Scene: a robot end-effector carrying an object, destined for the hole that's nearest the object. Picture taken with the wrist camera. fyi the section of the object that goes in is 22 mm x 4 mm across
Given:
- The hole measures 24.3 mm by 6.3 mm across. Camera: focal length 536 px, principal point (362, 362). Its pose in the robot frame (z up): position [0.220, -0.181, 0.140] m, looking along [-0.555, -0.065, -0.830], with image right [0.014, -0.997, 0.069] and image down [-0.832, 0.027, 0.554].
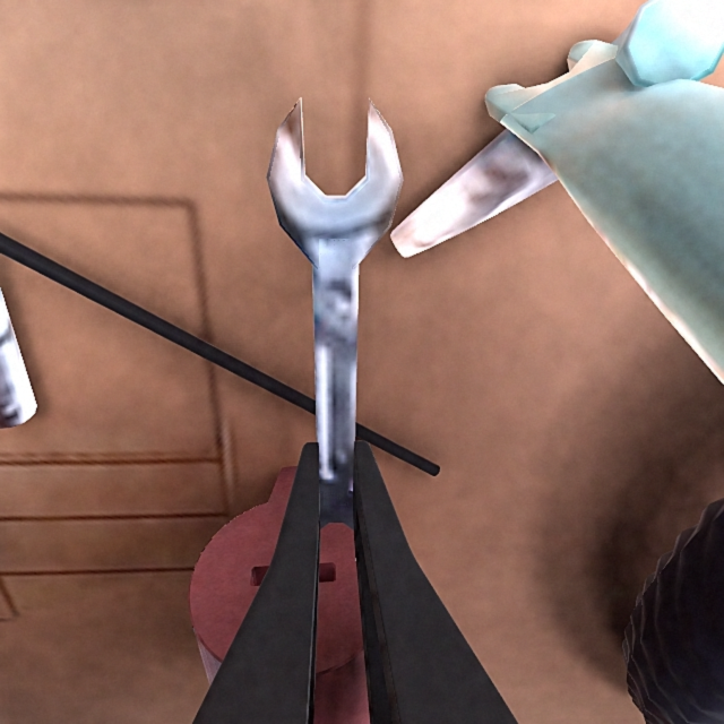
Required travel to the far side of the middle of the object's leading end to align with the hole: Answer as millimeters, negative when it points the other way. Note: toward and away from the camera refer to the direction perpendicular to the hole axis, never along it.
3.9
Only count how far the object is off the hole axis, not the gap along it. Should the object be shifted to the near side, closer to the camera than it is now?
No
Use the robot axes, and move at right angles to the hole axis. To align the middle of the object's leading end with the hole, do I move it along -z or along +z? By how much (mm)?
-z, 3.2 mm
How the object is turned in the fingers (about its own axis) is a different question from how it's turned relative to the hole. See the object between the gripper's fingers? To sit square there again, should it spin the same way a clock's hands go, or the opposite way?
It should spin the opposite way to a clock's hands, by 3°.
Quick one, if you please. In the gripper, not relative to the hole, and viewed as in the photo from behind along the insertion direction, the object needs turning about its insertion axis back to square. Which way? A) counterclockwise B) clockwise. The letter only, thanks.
A
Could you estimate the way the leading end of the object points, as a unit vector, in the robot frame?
[-1.00, 0.01, 0.04]
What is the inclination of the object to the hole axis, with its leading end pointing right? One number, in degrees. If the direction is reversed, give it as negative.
-1
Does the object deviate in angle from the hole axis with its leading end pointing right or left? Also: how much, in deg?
Left, 1 deg
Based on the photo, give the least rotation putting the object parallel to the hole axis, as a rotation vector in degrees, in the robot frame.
[0, -3, 1]
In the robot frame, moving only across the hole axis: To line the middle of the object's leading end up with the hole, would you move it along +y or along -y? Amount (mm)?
+y, 12.4 mm
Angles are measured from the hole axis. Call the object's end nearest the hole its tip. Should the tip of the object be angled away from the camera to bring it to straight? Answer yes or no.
yes
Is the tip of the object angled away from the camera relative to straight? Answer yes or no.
no
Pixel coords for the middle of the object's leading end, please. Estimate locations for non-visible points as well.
(336, 556)
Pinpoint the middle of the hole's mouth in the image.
(293, 574)
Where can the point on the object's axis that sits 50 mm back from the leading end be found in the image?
(336, 408)
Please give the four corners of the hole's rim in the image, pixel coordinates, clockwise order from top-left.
(252, 566), (335, 562), (335, 581), (249, 586)
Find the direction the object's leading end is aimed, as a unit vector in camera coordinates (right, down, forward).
[-0.02, 0.86, 0.52]
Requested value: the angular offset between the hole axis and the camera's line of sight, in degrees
35 deg
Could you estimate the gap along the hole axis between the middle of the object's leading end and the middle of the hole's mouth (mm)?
11.4 mm
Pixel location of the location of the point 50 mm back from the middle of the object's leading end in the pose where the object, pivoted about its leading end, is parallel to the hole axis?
(333, 414)
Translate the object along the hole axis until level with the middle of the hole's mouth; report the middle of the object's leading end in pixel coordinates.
(336, 581)
